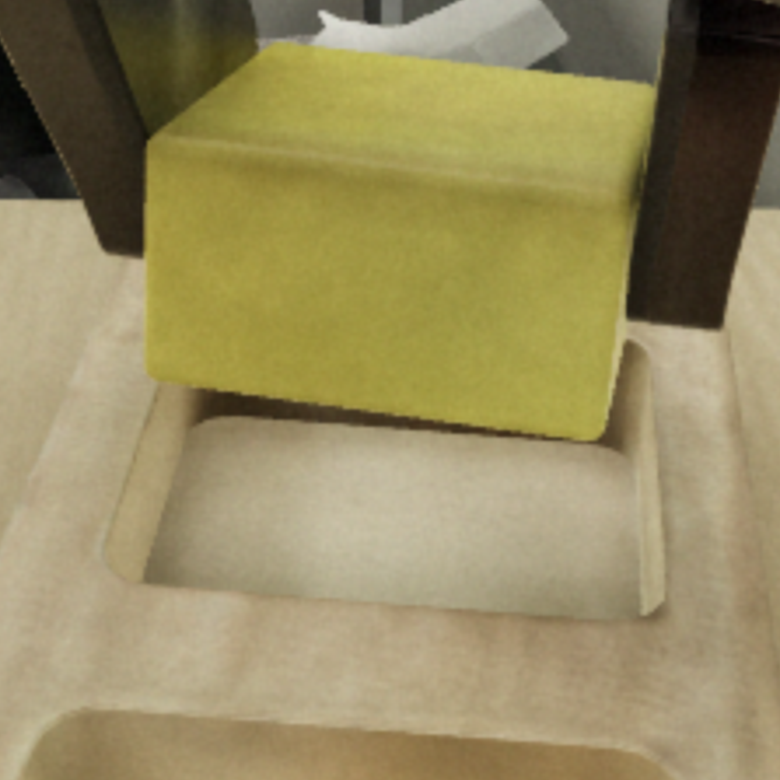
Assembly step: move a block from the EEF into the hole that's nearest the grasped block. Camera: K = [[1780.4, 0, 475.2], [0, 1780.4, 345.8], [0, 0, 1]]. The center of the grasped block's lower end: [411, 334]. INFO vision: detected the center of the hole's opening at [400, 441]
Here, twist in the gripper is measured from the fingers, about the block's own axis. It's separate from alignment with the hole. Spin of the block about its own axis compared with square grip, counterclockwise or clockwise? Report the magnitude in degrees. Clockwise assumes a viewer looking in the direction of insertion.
Clockwise, 1.0°
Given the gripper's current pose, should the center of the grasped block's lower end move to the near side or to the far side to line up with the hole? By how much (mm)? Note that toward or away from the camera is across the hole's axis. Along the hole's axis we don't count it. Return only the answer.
Far side, 0.5 mm
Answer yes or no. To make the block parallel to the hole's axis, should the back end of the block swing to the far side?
No
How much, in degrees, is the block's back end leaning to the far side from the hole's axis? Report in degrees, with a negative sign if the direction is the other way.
9.0
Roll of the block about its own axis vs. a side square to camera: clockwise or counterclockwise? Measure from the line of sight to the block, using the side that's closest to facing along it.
Clockwise
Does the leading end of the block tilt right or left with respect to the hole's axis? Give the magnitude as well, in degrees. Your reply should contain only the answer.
Left, 1.0°
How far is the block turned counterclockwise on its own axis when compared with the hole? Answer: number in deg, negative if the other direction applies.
-6.9
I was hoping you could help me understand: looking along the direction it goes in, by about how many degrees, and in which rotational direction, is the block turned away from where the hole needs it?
6.9° clockwise
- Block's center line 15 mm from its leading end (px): [424, 138]
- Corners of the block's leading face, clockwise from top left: [261, 244], [636, 292], [602, 449], [139, 385]
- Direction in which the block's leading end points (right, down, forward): [-0.08, 0.92, 0.38]
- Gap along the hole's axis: 10.0 mm
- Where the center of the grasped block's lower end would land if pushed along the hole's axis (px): [405, 446]
